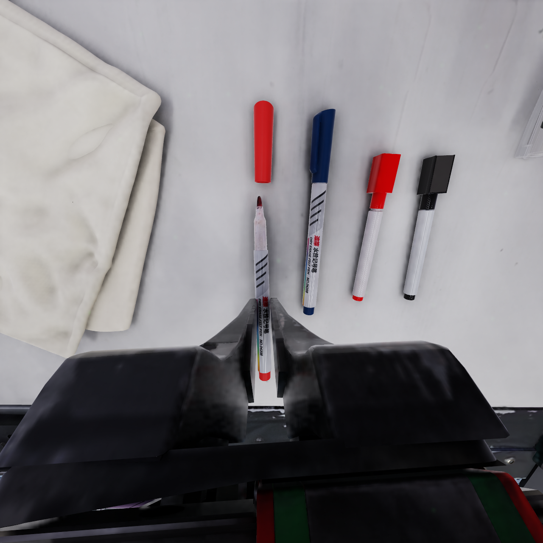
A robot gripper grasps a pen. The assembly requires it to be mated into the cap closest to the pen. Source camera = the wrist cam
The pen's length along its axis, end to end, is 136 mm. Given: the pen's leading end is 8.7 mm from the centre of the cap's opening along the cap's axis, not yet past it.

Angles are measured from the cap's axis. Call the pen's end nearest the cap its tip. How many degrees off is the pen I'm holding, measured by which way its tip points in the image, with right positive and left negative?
-2°

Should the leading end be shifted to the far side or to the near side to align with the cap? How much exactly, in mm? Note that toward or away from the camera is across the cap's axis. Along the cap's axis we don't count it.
Can't tell exactly from this view: probably between 14 mm to the near side and 14 mm to the far side. A closer look or another angle would help.

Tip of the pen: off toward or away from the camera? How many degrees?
Away, 10°

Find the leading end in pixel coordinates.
(259, 196)

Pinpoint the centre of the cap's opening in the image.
(262, 182)

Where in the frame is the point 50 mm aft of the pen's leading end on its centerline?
(261, 269)

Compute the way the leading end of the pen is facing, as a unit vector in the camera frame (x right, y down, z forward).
[-0.02, -0.99, -0.17]

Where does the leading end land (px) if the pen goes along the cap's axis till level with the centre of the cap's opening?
(259, 181)

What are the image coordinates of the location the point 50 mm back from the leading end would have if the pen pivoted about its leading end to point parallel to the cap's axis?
(258, 266)
